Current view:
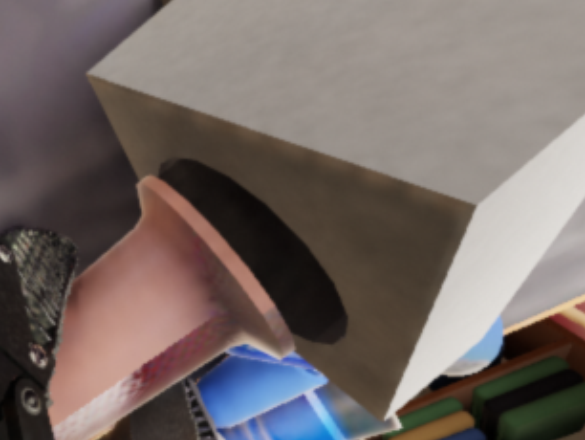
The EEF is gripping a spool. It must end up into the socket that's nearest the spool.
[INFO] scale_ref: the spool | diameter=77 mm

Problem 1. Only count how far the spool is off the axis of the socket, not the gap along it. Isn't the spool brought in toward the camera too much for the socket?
No
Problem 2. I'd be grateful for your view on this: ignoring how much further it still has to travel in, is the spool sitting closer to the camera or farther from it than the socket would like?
farther
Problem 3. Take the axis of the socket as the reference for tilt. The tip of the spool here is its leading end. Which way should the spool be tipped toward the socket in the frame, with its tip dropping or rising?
rising
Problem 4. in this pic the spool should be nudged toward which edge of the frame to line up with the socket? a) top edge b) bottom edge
b
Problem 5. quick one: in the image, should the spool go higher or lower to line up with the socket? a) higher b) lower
b
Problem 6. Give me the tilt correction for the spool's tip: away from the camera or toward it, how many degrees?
Away from the camera, 6°
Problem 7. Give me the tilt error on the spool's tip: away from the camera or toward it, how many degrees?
Toward the camera, 6°
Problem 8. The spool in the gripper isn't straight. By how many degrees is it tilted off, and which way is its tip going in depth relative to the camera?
6°, tip toward the camera
